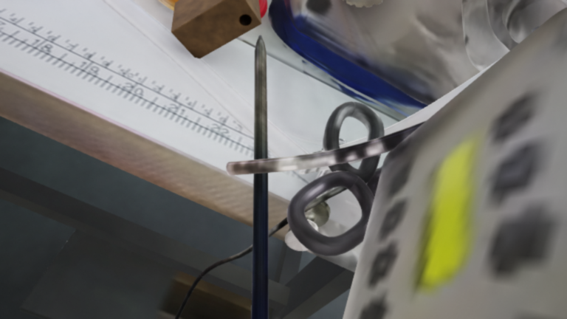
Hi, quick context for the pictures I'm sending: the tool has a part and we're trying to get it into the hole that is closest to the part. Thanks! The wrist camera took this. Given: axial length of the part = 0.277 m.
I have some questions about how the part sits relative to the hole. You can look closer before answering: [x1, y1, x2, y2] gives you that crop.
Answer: [220, 0, 320, 100]
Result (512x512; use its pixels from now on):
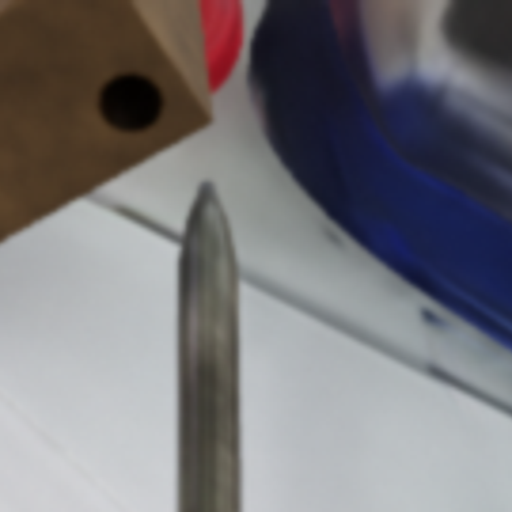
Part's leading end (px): [207, 184]
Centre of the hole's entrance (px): [131, 103]
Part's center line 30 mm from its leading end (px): [204, 398]
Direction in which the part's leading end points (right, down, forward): [-0.02, -0.87, 0.48]
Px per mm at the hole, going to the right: 8.6
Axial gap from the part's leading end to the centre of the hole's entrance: 21.3 mm
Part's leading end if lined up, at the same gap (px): [139, 211]
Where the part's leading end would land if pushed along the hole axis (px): [195, 77]
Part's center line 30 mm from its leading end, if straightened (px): [227, 361]
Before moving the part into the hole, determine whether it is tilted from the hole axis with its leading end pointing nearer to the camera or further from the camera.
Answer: Nearer
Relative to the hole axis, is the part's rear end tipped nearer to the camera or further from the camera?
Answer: Further
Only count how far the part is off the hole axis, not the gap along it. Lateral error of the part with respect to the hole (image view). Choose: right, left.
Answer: Right
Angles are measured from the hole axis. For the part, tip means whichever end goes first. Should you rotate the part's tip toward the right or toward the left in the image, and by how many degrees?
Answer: Toward the left, 5°
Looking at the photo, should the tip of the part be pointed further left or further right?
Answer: It should be pointed further left.
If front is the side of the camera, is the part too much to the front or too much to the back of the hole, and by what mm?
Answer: Too much to the front, 2.6 mm.
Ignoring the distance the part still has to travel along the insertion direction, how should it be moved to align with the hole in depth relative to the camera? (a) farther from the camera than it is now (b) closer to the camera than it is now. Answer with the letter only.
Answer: a
